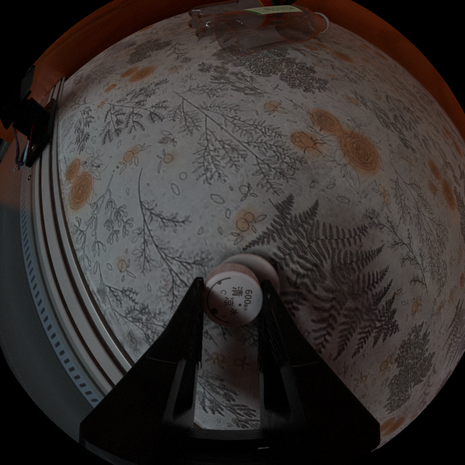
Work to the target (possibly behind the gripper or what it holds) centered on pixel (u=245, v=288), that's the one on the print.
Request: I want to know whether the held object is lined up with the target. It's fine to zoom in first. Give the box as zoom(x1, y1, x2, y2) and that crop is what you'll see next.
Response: zoom(160, 190, 320, 350)
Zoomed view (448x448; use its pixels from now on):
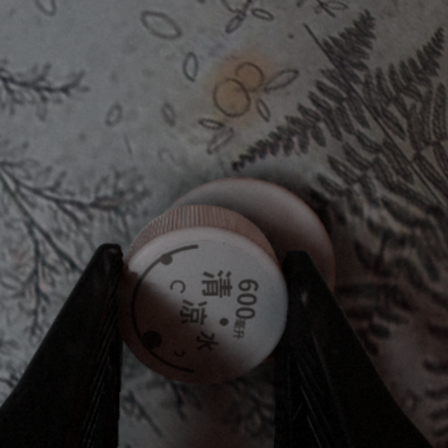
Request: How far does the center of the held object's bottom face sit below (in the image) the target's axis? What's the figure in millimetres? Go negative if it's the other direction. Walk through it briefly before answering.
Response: Leading end at [200, 280], target at [239, 275]
Gap along the axis ≈ 3.9 mm
Pushed straight on, it lands at [201, 277]
Its miss has a component of 1.7 px toward the bottom of the picture
Scale that way ≈ 5.04 px/mm
Offset = 1.7 / 5.04 = 0.3 mm
So: 0.3
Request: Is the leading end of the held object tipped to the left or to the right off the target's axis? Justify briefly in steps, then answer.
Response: Leading end at [200, 280]
10 mm back along its center line: [201, 300]
If it were straight, that would be at [196, 290]
The difference has a component of 5.1 px to the right
At about 6.0 px/mm, that's 5.1 / 6.0 = 0.8 mm
Its back end leans asin(0.8 / 10) = 5° that way, so its leading end points to the left
So: left
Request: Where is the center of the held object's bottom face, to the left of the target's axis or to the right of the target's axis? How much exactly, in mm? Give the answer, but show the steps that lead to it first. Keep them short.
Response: Leading end at [200, 280], target at [239, 275]
Gap along the axis ≈ 3.9 mm
Pushed straight on, it lands at [201, 277]
Its miss has a component of 37.2 px to the left
Scale that way ≈ 5.18 px/mm
Offset = 37.2 / 5.18 = 7.2 mm
So: left, 7.2 mm
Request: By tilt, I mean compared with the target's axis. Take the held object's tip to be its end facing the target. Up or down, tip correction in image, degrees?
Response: Down 10°
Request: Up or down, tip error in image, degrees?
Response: Up 10°
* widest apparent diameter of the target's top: 195 px
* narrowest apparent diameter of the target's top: 188 px
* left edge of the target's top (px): [140, 274]
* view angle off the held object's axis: 20°
